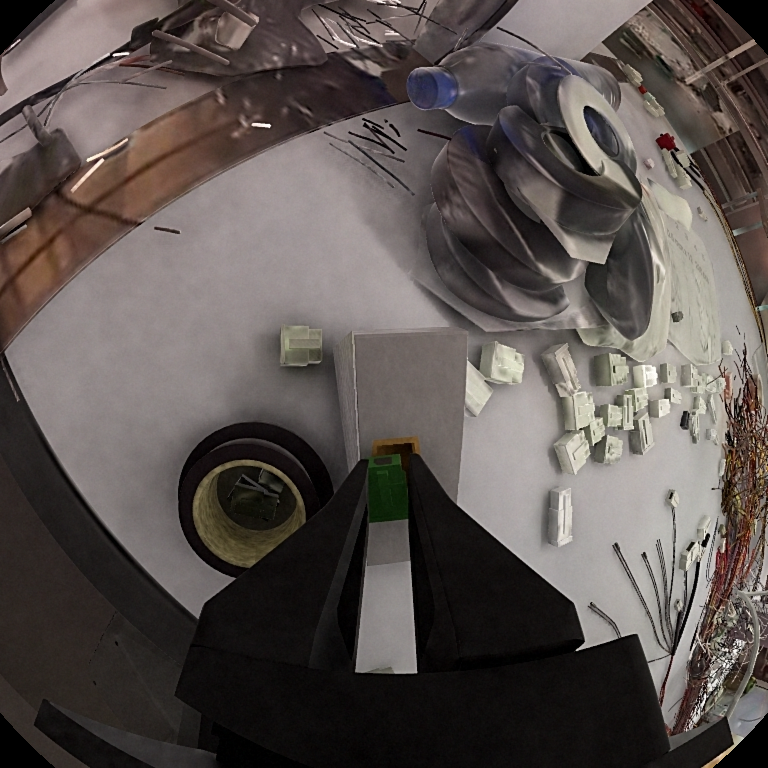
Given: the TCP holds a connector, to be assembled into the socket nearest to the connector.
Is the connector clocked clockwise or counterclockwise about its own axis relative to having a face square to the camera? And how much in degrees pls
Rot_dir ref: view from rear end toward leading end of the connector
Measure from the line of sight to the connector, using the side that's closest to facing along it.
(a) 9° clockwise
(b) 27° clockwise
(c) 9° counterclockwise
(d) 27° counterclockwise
c

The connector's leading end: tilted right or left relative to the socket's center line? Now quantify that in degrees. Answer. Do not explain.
9° right

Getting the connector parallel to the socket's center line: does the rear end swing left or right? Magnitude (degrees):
9° right

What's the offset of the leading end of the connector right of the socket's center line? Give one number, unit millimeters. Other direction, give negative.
-4.4

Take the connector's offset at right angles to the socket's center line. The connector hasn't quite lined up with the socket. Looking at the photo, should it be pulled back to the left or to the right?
It should be pulled back to the right.

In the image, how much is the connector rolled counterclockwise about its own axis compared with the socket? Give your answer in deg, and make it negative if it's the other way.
7

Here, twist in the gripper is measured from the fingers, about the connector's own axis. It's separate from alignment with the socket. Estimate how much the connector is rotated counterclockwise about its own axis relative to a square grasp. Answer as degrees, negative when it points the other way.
8

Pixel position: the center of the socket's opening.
(396, 471)

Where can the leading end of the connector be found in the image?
(386, 481)

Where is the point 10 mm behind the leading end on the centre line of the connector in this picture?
(385, 497)

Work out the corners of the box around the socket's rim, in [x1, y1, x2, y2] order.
[374, 442, 417, 498]

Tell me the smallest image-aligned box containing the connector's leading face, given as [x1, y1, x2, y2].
[361, 452, 409, 507]

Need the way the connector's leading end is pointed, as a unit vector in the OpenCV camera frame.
[0.02, -0.26, 0.96]

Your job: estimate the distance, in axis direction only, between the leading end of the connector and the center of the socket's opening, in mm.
2.3

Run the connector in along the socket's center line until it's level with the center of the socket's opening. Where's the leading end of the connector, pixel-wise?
(385, 477)

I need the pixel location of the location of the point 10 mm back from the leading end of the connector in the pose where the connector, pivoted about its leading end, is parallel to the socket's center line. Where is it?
(391, 497)
